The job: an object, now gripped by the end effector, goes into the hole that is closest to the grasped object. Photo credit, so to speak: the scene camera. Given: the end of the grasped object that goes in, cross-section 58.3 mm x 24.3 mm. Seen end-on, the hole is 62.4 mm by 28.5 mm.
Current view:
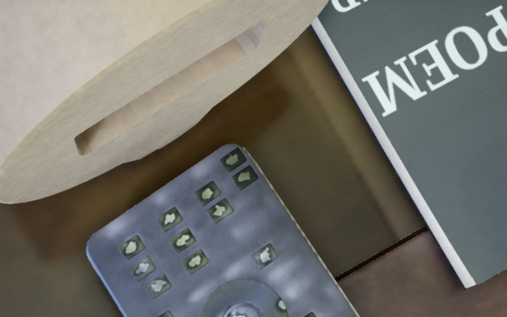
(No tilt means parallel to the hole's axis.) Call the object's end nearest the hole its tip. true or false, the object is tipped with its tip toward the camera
false
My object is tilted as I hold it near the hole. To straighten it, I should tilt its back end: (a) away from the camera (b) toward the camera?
a
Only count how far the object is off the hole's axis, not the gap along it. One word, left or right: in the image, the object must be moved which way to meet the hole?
right
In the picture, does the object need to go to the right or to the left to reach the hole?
It needs to go to the right.
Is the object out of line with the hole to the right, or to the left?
left
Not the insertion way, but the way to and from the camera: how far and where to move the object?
40 mm closer to the camera
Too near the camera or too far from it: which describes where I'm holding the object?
Too far from it.
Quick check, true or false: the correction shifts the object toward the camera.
True
